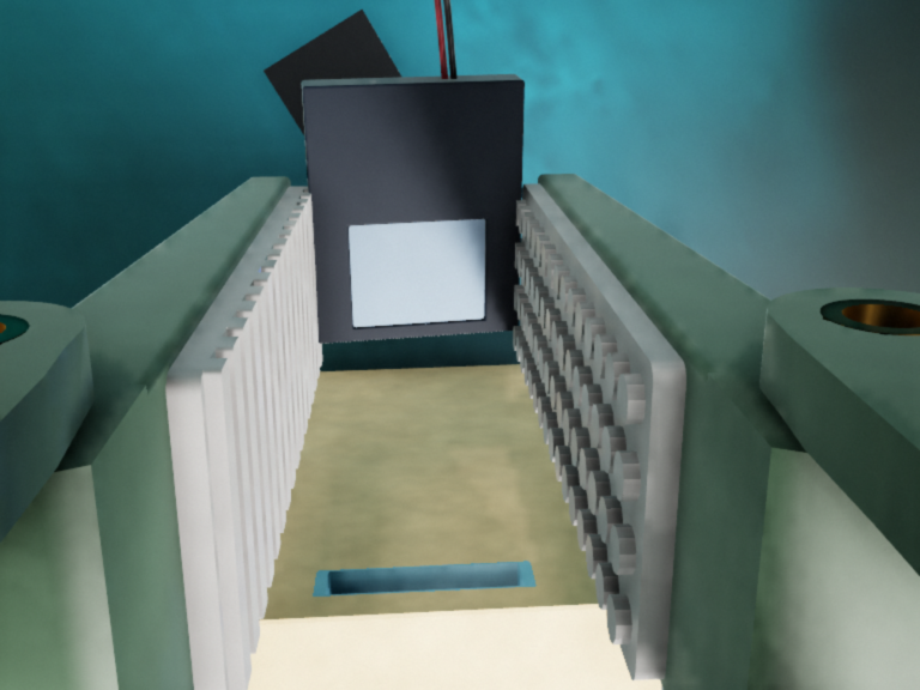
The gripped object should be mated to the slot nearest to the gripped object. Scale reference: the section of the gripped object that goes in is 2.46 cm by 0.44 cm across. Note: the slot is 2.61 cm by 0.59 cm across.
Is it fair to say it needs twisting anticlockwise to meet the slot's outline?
No
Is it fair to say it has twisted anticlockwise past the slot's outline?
Yes
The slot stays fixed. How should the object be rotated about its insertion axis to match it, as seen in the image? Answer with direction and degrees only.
clockwise 6.3 degrees
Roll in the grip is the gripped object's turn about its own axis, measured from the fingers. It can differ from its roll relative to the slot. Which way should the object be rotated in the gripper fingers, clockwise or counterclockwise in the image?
Clockwise
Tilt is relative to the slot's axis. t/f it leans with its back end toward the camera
true
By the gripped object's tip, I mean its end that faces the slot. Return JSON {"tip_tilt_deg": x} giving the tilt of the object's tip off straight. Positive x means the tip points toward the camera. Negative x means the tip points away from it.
{"tip_tilt_deg": -6.6}
